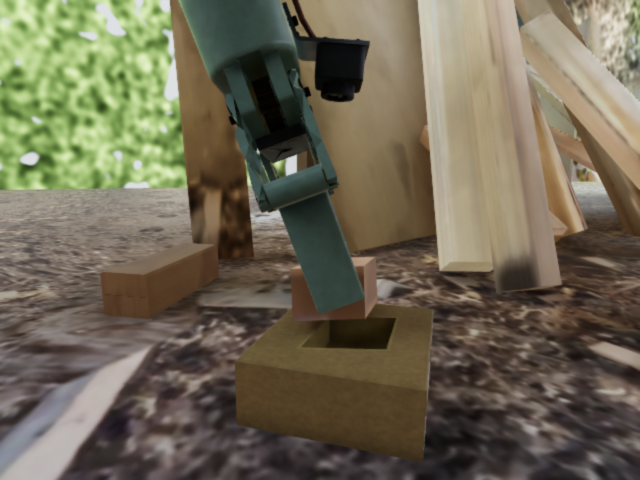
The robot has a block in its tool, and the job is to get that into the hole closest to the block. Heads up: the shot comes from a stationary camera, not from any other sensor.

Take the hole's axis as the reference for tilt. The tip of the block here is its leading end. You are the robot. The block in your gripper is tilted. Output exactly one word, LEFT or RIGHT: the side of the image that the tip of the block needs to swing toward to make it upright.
LEFT

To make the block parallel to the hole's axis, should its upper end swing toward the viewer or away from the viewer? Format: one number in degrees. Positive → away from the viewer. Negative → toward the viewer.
-6

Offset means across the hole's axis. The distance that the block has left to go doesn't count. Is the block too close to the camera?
No.

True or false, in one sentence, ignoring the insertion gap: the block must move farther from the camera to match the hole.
False, it must not move farther from the camera.

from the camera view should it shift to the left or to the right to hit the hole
to the right

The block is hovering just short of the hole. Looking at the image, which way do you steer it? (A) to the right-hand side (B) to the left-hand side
A

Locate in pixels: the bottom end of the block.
(338, 310)

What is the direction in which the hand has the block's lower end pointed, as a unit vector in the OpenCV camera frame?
[0.04, 1.00, 0.08]

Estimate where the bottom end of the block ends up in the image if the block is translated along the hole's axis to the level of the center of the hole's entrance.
(338, 318)
